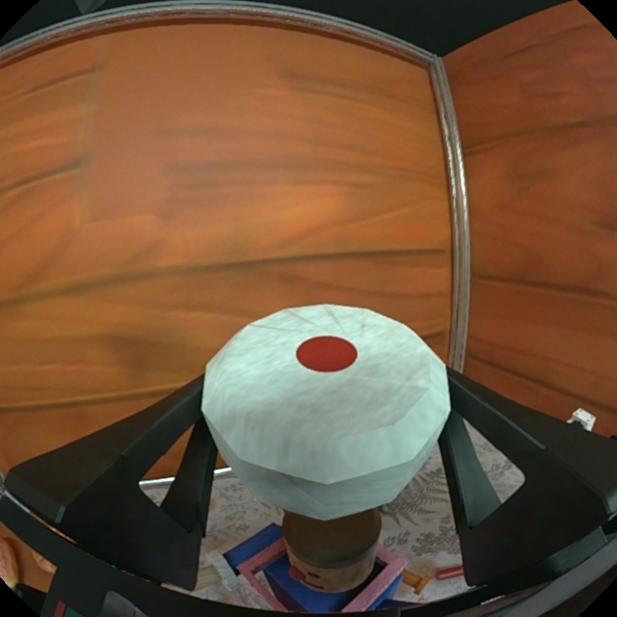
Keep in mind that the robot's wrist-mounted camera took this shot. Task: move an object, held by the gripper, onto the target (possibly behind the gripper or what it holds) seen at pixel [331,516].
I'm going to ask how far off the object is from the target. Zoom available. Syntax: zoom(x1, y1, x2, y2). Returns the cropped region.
zoom(140, 240, 510, 610)
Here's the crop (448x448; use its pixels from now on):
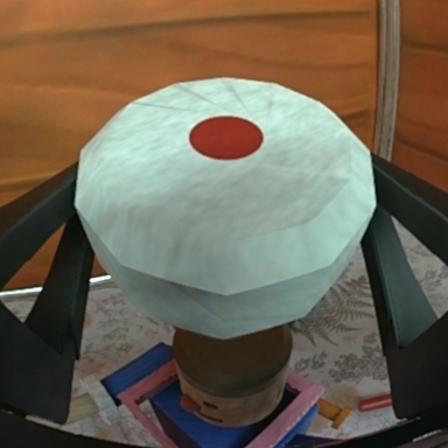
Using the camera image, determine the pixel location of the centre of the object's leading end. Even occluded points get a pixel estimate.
(223, 268)
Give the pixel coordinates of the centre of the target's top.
(232, 334)
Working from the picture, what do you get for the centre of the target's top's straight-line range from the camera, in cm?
13.8 cm
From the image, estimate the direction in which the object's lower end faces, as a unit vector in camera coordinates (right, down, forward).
[0.03, 0.89, 0.46]
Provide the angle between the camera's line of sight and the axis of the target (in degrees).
35
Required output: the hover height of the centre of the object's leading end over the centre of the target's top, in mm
25
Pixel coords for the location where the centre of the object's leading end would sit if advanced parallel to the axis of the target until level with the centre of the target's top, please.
(225, 311)
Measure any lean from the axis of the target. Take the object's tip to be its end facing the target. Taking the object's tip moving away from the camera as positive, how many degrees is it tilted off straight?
15°
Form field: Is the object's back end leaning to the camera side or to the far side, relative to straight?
The back end leans 15° to the camera side.
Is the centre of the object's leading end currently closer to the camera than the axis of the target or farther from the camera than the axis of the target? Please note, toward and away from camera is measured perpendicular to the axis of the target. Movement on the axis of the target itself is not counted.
farther
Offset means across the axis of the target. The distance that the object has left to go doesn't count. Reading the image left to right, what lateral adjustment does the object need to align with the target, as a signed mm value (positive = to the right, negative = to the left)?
+2 mm
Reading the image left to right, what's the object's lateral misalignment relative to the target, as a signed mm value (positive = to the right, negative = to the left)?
-2 mm
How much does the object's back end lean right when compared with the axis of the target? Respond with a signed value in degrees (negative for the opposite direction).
2
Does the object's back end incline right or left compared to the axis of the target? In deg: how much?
2° right
